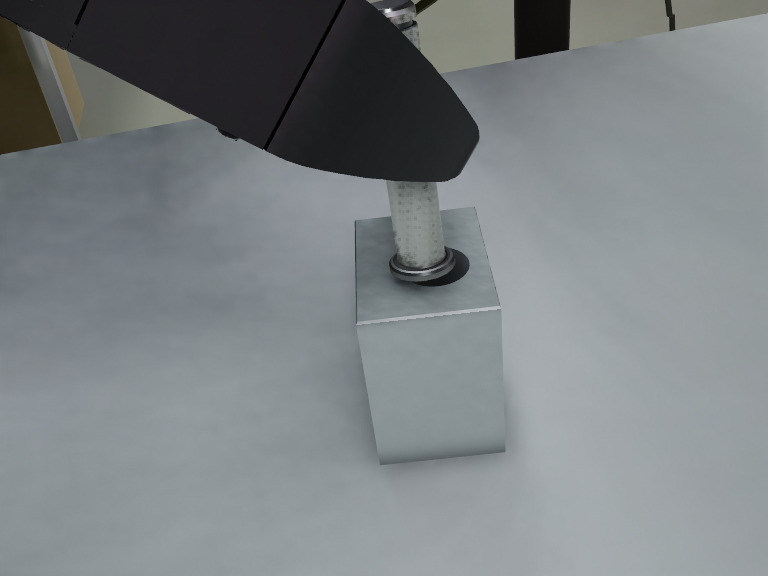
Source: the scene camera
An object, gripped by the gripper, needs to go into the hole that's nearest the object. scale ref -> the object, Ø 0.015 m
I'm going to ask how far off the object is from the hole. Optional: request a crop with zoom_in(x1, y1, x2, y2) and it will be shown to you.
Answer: zoom_in(310, 120, 490, 300)
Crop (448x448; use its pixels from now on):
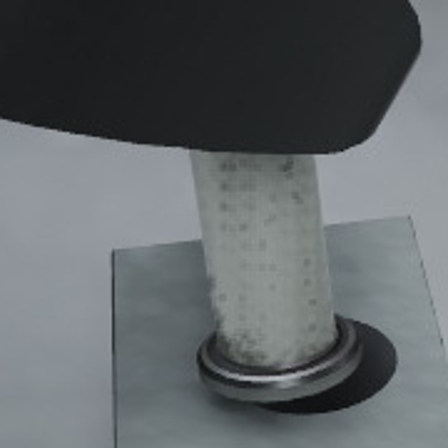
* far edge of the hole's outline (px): [306, 316]
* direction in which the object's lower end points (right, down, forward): [0.14, 0.86, 0.50]
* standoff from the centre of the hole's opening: 1.8 mm
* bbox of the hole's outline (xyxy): [226, 315, 396, 414]
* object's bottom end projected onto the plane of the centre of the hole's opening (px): [282, 378]
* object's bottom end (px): [280, 363]
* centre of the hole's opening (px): [311, 363]

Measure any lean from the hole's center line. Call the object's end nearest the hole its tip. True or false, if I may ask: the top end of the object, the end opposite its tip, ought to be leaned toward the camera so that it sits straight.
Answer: True
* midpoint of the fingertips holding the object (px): [354, 69]
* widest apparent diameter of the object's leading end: 164 px
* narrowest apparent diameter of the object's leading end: 79 px
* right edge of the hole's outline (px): [396, 355]

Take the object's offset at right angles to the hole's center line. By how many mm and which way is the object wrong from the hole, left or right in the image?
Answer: 2.8 mm left

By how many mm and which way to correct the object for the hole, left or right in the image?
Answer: 2.8 mm right

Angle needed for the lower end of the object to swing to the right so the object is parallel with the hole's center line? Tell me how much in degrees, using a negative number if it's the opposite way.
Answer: -2

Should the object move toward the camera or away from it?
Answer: away
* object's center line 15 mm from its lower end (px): [260, 214]
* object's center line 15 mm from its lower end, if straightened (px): [266, 221]
